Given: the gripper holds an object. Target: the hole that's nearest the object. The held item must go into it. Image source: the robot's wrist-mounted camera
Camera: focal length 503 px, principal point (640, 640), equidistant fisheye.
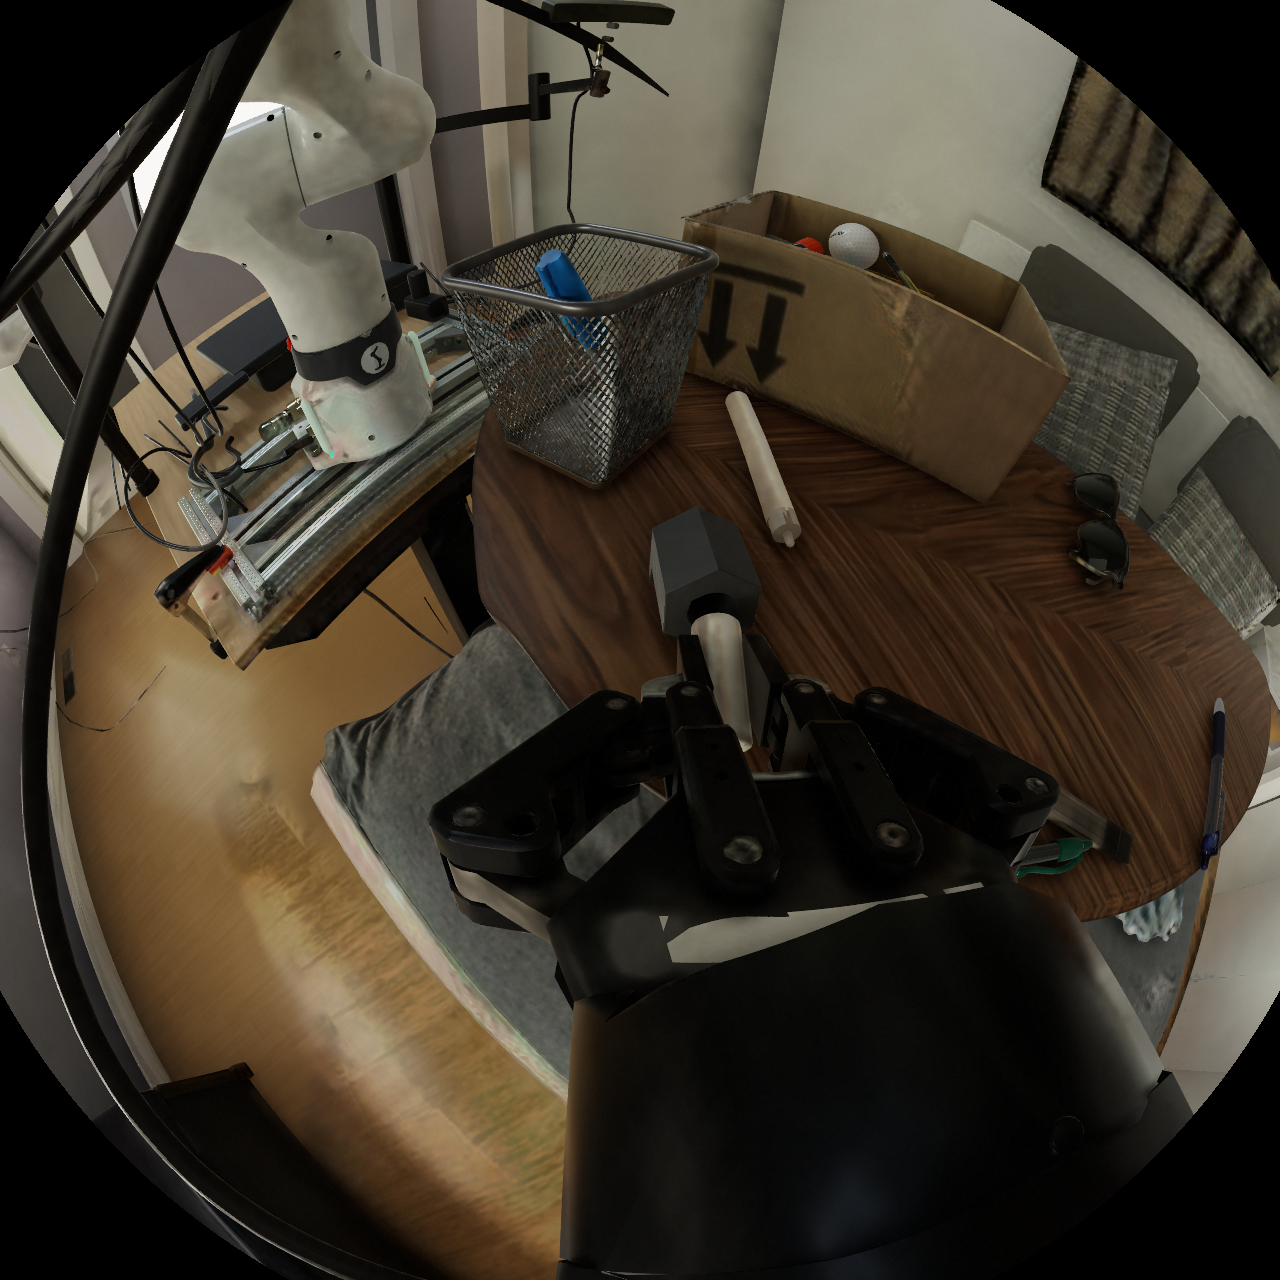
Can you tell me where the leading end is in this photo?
(714, 624)
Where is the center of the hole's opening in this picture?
(712, 611)
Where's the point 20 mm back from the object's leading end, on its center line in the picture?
(719, 675)
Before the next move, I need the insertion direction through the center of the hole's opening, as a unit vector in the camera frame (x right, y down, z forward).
[-0.10, -0.74, 0.66]
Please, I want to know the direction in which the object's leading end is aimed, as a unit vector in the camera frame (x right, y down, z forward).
[-0.01, -0.87, 0.50]
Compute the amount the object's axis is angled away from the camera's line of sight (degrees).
59°
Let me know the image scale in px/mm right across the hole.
2.8
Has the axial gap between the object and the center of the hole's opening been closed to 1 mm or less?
no
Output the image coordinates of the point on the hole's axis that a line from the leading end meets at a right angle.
(715, 623)
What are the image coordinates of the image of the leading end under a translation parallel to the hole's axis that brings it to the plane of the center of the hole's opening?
(711, 611)
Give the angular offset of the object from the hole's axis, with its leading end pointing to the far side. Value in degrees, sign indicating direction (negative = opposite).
-10
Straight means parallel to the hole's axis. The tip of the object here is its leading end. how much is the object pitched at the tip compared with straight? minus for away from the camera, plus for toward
+10°
